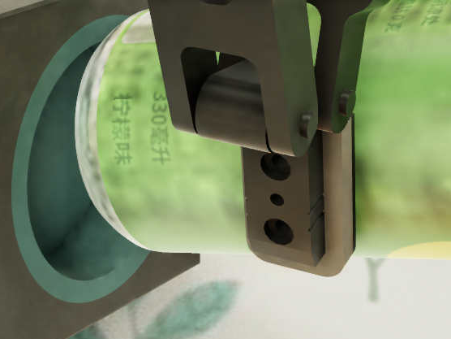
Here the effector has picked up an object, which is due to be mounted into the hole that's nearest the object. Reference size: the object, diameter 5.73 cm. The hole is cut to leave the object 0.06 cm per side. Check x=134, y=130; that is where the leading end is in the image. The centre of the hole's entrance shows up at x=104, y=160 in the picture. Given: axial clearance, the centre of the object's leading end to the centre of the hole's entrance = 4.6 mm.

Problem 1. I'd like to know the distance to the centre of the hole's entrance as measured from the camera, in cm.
39.2 cm
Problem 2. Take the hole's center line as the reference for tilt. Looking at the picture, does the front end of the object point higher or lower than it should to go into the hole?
lower
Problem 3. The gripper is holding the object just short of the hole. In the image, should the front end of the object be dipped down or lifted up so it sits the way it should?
up
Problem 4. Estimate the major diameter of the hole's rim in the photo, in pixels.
246 px
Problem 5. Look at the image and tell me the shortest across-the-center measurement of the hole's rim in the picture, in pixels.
140 px
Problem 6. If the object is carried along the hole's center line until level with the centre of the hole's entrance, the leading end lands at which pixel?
x=118, y=127
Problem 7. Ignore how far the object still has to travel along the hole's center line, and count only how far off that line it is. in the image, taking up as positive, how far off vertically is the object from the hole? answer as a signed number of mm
+8 mm
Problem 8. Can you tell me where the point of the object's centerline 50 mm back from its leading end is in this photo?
x=320, y=126
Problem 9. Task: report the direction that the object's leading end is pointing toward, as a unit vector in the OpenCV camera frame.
[-0.83, -0.02, 0.56]
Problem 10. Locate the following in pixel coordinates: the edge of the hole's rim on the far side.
x=169, y=173
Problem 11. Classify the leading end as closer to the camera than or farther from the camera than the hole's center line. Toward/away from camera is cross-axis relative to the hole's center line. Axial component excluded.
Farther
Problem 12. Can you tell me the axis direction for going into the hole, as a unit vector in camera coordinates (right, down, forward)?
[-0.82, -0.20, 0.54]
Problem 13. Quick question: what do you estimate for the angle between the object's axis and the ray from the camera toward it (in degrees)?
56°
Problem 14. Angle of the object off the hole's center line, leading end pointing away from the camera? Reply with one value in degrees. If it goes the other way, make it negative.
1
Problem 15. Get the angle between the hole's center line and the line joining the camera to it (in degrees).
55°
